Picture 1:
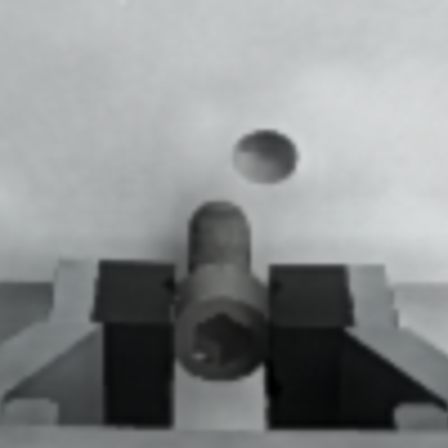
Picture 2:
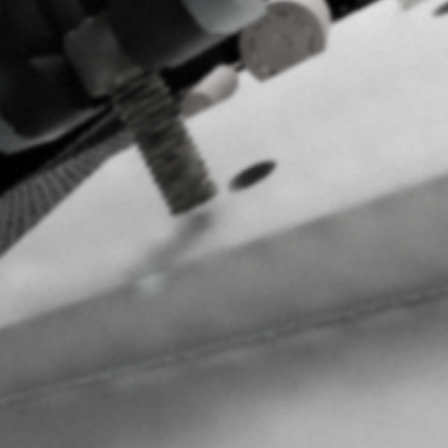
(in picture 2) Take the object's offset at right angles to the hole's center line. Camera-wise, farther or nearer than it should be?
Nearer
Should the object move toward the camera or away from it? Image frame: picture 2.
away
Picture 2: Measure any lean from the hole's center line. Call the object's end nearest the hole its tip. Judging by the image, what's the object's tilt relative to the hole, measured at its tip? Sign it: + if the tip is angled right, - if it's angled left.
-2°
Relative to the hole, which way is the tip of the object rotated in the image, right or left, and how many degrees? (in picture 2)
Left, 2 degrees
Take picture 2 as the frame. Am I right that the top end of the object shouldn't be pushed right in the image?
Yes
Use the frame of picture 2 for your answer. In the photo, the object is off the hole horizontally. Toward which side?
The left side
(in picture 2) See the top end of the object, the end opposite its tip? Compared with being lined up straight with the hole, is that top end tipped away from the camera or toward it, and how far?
Away from the camera, 9 degrees.
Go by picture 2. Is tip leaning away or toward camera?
toward
